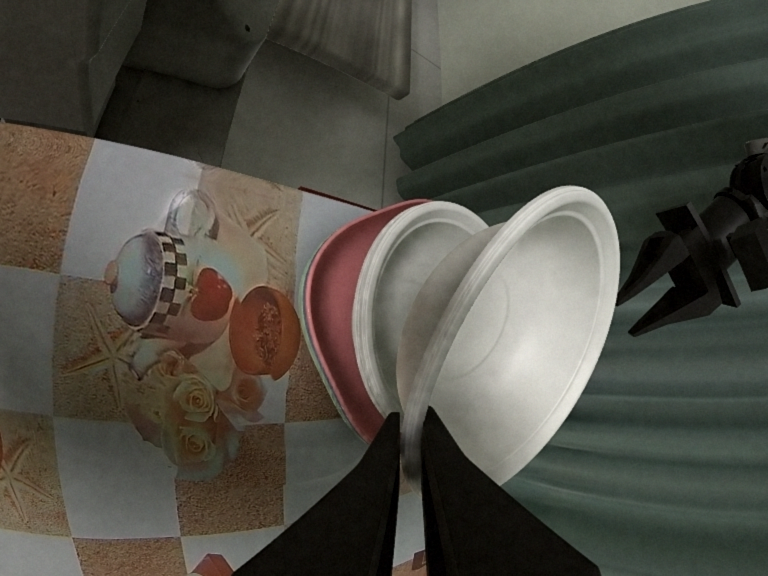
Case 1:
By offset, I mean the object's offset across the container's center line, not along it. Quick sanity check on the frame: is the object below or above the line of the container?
Below

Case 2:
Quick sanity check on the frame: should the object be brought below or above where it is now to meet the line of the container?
Above

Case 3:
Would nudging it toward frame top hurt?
No

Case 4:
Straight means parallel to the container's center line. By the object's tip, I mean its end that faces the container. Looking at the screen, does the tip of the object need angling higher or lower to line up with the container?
Lower

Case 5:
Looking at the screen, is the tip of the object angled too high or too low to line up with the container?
Too high

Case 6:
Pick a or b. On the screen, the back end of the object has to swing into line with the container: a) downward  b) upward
b

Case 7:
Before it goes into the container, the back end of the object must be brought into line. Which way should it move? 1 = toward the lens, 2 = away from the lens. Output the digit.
2

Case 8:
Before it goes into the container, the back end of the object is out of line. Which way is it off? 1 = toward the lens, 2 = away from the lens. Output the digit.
1

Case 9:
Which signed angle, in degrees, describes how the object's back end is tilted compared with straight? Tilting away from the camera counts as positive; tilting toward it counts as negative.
-2°

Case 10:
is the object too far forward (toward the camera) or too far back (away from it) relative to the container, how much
too far forward, 26.1 mm

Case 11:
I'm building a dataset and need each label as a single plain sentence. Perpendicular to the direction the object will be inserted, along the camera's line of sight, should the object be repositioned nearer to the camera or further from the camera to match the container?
It should be repositioned further from the camera.
